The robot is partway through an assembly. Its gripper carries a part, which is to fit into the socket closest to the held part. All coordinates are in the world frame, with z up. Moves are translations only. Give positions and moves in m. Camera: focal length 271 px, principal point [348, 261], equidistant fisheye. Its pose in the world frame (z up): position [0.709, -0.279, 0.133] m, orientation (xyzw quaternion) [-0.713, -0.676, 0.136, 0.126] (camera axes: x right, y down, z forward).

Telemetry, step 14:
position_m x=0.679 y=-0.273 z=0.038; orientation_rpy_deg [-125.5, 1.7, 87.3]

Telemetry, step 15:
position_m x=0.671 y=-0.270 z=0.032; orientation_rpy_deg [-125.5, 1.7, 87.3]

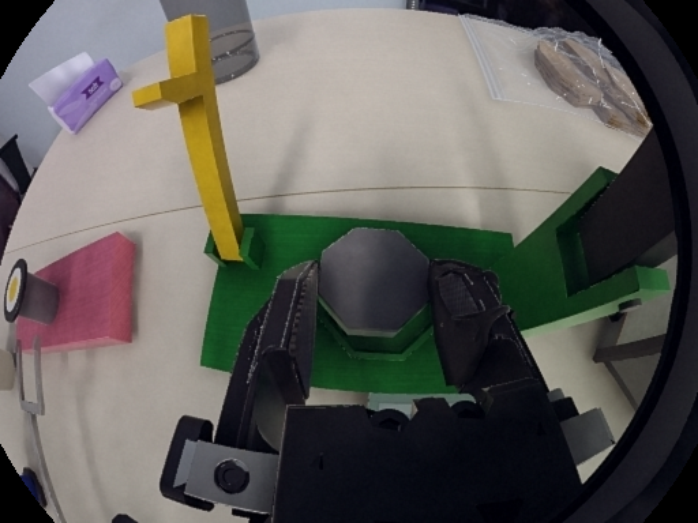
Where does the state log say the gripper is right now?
x=0.671 y=-0.270 z=0.032

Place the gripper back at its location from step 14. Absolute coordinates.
x=0.679 y=-0.273 z=0.038

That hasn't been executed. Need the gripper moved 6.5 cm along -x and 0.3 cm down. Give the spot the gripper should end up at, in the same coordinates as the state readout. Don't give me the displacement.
x=0.606 y=-0.270 z=0.029

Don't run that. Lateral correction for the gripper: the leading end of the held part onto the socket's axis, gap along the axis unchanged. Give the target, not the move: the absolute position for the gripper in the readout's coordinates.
x=0.676 y=-0.266 z=0.032
